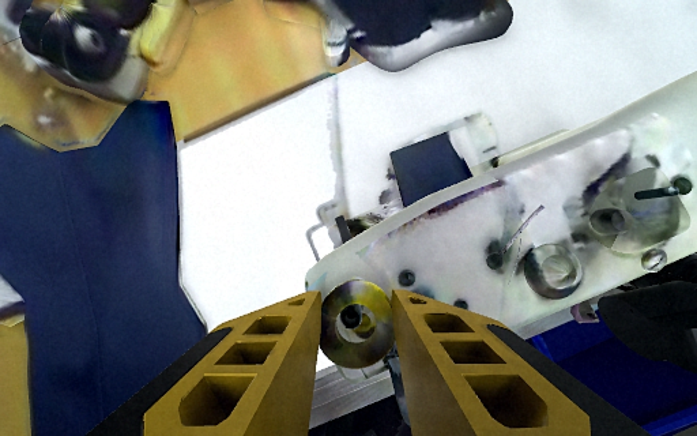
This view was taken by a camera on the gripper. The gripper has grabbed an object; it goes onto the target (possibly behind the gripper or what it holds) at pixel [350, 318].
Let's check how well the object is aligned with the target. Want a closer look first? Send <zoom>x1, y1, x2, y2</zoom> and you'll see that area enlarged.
<zoom>310, 260, 450, 400</zoom>
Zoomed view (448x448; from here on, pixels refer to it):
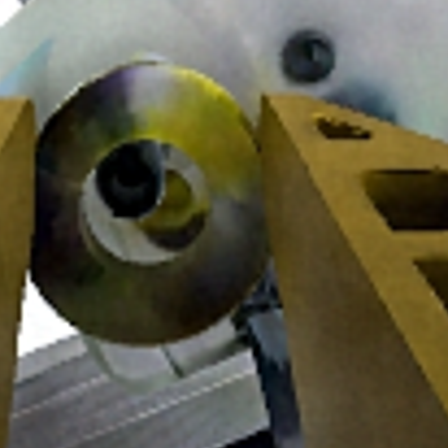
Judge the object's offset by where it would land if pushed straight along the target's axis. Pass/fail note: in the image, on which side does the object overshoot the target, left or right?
Right
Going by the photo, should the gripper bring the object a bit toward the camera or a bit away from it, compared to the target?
A bit away from the camera, 2.7 mm.
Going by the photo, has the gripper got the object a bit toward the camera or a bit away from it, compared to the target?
A bit toward the camera, 2.7 mm.
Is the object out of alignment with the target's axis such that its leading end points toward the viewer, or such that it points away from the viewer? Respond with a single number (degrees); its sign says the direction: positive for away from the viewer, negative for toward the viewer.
2
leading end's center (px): (143,193)
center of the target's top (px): (129,185)
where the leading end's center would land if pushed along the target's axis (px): (144,168)
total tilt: 2°
